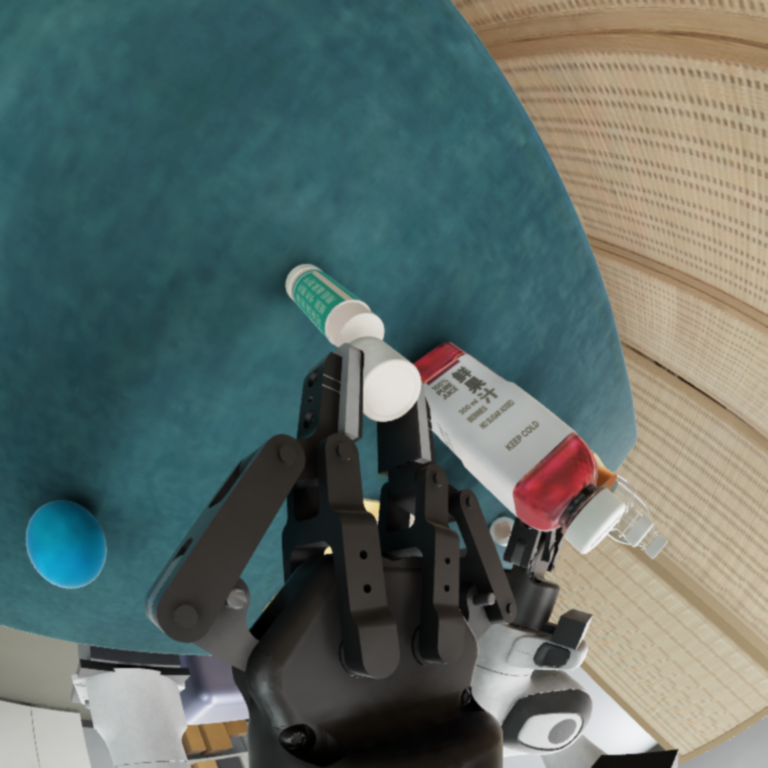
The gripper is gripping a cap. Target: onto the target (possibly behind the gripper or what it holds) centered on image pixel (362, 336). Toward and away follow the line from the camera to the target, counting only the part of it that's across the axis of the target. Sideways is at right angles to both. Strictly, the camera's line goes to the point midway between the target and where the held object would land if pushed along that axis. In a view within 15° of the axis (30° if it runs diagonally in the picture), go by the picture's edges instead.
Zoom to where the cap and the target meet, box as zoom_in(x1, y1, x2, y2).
zoom_in(290, 270, 450, 430)
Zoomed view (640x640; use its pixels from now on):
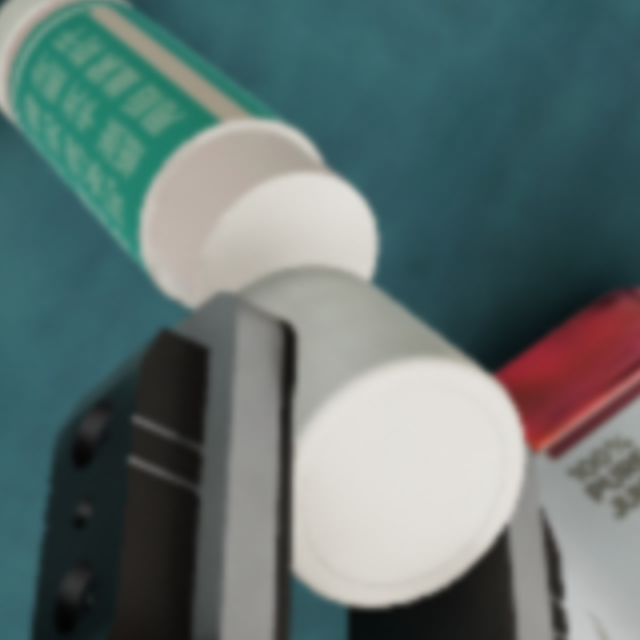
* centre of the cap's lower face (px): (297, 379)
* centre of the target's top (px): (290, 266)
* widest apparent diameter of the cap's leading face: 242 px
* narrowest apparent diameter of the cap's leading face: 205 px
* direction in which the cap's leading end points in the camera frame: [-0.42, -0.42, 0.81]
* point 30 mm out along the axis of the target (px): (430, 394)
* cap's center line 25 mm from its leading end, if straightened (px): (418, 505)
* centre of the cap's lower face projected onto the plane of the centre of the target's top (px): (248, 327)
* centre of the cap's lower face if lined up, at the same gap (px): (343, 314)
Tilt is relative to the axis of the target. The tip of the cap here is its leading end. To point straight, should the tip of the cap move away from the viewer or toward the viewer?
toward
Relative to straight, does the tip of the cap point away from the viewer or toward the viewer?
away
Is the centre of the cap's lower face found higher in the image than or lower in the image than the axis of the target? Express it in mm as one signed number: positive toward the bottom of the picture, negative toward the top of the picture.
+8.1
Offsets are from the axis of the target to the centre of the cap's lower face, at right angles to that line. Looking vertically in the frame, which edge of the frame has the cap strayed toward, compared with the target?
The bottom edge
